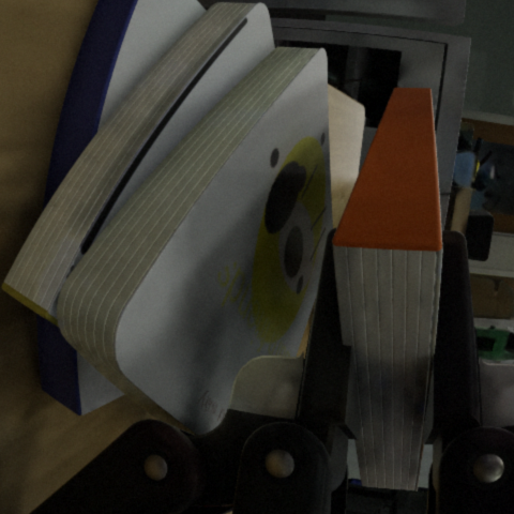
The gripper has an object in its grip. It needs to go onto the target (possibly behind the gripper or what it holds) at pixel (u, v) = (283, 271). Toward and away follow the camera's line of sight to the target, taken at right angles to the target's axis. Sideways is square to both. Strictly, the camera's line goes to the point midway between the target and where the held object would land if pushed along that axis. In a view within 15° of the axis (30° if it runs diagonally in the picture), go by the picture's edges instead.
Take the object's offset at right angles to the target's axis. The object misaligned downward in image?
No
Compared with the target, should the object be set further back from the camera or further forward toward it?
Further forward
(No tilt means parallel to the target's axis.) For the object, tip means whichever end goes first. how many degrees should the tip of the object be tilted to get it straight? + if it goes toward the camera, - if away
+3°
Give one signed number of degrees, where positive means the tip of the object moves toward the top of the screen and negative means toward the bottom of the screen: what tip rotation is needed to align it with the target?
6
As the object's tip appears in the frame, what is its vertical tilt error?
Tip tilted down
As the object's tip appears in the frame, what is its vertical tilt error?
Tip tilted down
